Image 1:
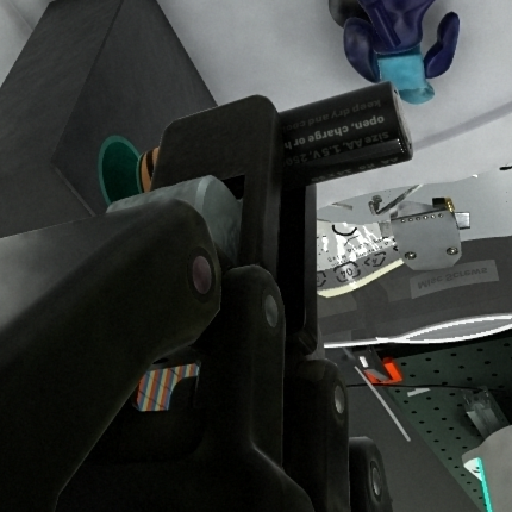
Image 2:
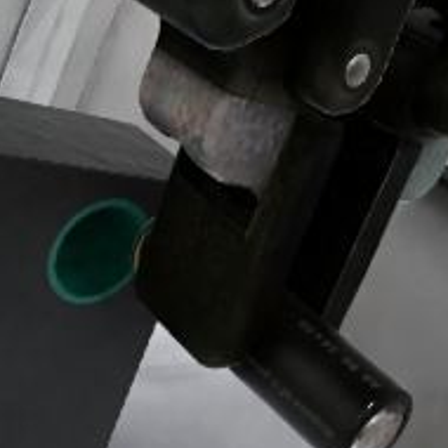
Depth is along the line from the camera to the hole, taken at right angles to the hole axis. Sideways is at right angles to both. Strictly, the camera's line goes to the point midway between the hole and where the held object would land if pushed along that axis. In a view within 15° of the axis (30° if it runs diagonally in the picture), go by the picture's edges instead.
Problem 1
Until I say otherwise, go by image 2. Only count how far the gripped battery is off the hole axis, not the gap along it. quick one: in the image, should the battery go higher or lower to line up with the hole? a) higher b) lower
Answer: b
